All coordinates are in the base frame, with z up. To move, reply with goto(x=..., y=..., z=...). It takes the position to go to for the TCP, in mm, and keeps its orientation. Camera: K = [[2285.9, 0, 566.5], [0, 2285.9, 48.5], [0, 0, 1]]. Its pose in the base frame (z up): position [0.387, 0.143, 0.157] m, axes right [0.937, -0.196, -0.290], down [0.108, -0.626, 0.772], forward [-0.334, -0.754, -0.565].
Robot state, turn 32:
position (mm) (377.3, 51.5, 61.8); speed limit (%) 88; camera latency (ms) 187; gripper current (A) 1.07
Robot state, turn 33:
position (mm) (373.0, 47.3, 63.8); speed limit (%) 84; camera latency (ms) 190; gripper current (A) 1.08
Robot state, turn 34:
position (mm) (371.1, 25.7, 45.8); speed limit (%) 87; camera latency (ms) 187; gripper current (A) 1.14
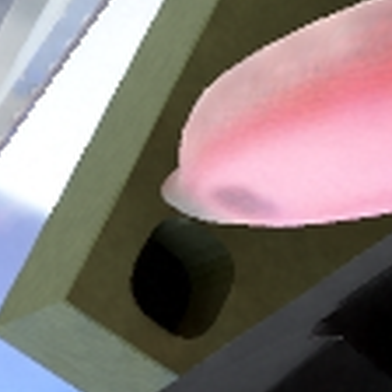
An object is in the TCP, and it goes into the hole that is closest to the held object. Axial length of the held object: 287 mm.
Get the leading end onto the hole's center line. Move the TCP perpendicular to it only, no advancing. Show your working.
Now at (371.1, 25.7, 45.8)
Move by (3.9, -5.5, 7.8)
x: 371.1 + 3.9 = 375.0
y: 25.7 - 5.5 = 20.2
z: 45.8 + 7.8 = 53.6
So: goto(x=375.0, y=20.2, z=53.6)
